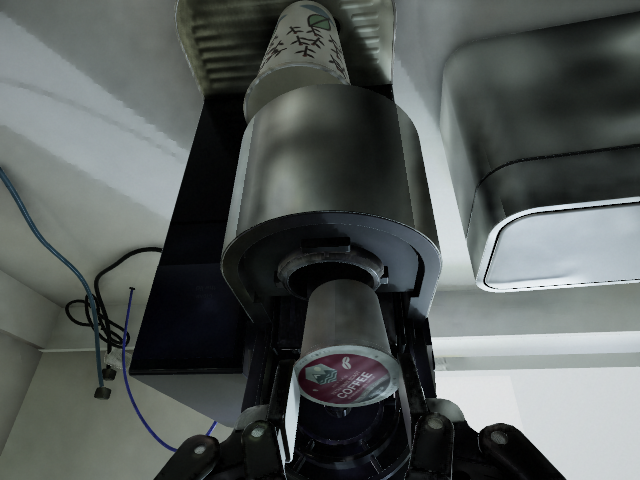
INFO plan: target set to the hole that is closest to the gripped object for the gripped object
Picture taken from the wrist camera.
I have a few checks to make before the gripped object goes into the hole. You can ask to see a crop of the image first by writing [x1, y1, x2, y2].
[220, 200, 410, 390]
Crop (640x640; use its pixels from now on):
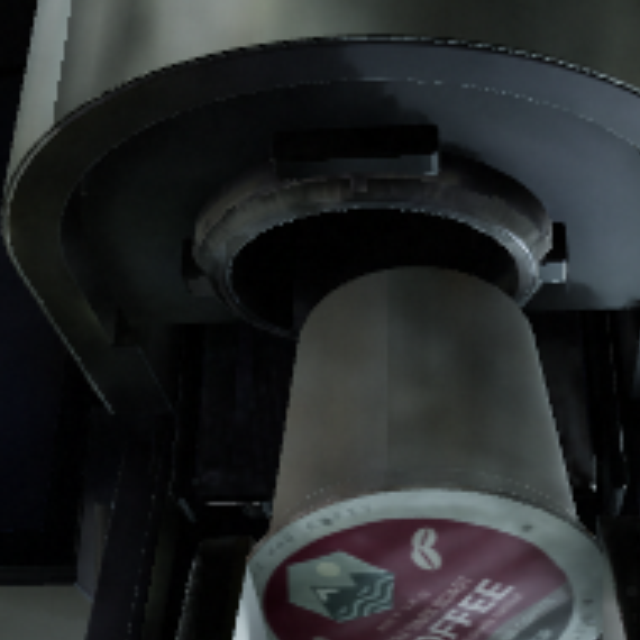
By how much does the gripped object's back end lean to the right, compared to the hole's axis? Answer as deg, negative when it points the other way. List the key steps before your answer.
Leading end at x=415, y=347
30 mm back along its center line: x=422, y=508
If it were straight, that would be at x=419, y=537
The difference has a component of 1.9 px to the right
At about 7.01 px/mm, that's 1.9 / 7.01 = 0.3 mm
Its back end leans asin(0.3 / 30) = 1° that way, so its leading end points to the left
Answer: 1
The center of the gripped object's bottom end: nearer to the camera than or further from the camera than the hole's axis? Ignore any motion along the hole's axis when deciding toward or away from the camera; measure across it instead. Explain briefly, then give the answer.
Leading end at x=415, y=347, hole at x=373, y=282
Gap along the axis ≈ 9.7 mm
Pushed straight in, it lands at x=414, y=292
Its miss has a component of 10.1 px further from the camera
Scale that way ≈ 2.85 px/mm
Offset = 10.1 / 2.85 = 3.5 mm
Answer: Further
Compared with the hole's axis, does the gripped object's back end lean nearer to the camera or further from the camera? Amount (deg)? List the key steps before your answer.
If it were straight, the gripped object would be seen about 65° from end-on
It's seen about 48° from end-on
Its back end leans 65 - 48 = 17° nearer to the camera, so its leading end points further from the camera
Answer: 17° nearer
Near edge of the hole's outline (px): x=370, y=209
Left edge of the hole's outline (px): x=229, y=283
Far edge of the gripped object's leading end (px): x=415, y=422
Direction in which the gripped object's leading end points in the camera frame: [0.01, -0.63, 0.78]
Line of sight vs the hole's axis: 63°
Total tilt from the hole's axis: 17°
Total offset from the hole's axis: 7.5 mm
